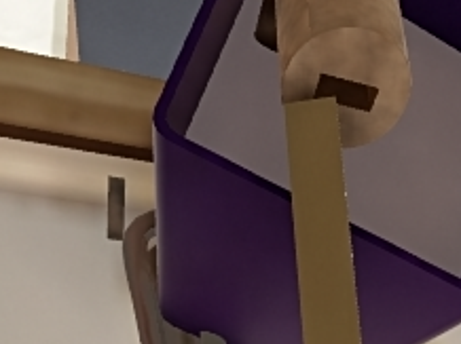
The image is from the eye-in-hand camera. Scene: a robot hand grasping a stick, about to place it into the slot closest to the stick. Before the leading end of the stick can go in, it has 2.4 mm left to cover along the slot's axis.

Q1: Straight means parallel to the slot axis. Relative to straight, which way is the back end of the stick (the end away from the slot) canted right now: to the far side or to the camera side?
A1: Far side

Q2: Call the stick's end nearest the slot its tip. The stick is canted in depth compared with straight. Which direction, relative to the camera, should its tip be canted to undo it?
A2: Away from the camera

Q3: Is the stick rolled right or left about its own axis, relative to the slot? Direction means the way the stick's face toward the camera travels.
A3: left
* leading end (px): [310, 106]
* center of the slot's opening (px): [346, 93]
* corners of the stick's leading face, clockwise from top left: [283, 103], [335, 96], [337, 109], [286, 117]
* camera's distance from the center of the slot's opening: 13.7 cm
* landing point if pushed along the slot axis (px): [310, 97]
